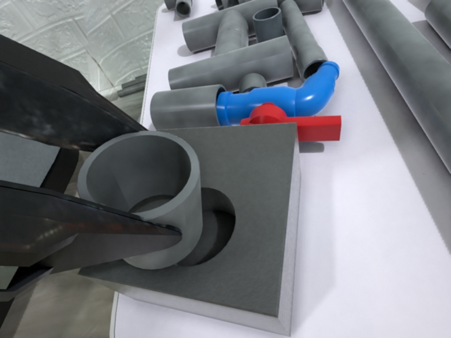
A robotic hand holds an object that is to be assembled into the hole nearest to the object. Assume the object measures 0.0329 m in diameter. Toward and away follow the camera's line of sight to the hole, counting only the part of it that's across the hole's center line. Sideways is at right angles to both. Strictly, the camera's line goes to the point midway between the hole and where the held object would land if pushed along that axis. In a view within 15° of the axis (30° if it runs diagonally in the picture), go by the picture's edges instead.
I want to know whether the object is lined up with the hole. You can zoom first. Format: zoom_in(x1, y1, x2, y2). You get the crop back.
zoom_in(40, 68, 310, 338)
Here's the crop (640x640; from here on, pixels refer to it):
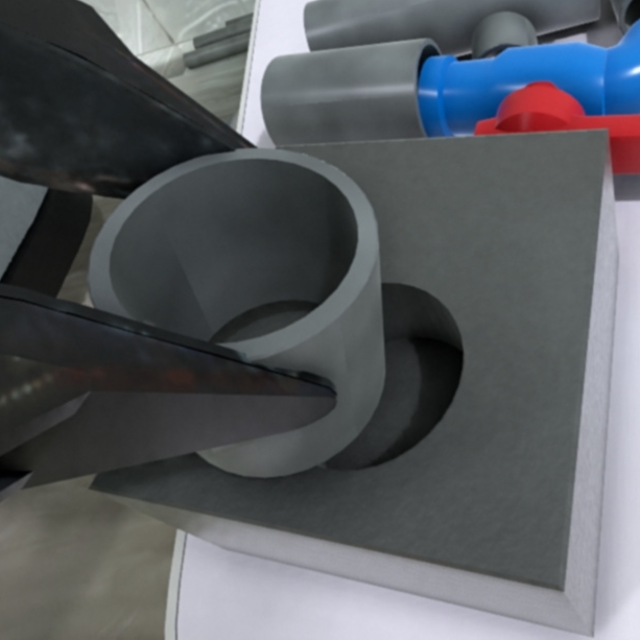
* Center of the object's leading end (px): x=281, y=373
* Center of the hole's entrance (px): x=364, y=367
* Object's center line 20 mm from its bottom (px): x=258, y=301
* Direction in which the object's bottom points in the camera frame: [-0.04, 0.65, 0.76]
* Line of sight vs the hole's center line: 35.8°
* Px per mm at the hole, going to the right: 6.2
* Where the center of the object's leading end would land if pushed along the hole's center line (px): x=297, y=388
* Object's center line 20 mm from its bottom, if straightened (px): x=212, y=305
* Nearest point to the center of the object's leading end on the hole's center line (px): x=351, y=350
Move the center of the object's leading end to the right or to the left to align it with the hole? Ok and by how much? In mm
Right, 10.2 mm
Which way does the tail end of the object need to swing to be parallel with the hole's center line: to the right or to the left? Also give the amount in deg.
Left, 13.7°
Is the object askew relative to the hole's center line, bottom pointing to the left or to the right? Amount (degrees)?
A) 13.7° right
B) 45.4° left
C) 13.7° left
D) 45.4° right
C
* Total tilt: 18.2°
